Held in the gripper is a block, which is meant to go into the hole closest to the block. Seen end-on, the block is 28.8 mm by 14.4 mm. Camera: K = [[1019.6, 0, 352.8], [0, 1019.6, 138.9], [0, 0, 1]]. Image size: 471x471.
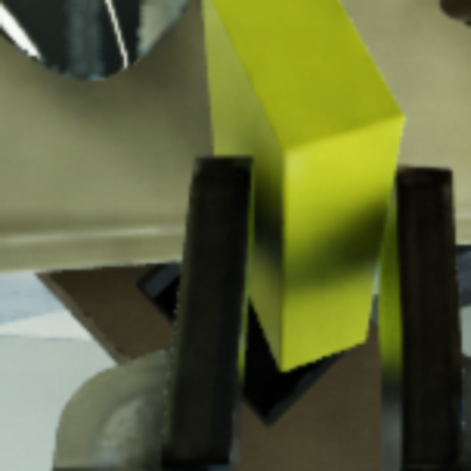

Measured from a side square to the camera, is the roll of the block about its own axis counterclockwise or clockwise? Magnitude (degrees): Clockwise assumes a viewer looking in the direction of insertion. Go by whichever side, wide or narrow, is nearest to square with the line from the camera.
Counterclockwise, 23 degrees

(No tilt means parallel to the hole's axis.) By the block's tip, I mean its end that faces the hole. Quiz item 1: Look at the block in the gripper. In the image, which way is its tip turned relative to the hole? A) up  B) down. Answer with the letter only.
B

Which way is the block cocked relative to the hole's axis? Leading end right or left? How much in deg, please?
Right, 7 degrees

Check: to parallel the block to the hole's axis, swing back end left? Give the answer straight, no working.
No

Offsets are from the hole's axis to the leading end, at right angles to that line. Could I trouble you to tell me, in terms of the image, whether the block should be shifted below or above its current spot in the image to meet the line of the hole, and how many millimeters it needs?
Below, 1.5 mm

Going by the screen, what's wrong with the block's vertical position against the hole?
It's high

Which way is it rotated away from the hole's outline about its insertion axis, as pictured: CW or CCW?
CW

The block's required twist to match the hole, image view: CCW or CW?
CCW

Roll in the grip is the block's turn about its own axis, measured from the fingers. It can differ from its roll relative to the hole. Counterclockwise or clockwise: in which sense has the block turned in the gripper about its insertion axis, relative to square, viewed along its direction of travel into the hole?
Counterclockwise
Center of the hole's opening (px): [241, 317]
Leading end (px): [290, 280]
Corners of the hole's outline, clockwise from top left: [142, 287], [218, 220], [338, 347], [266, 419]
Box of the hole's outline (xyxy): [142, 220, 338, 419]
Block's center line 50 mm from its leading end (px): [297, 86]
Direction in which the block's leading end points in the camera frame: [-0.07, 0.58, 0.81]

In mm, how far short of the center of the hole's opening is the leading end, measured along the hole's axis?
Hard to tell from nearly end-on: roughly 11 to 32 mm. A side view would help.
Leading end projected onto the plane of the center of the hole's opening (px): [269, 309]
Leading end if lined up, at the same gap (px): [258, 289]
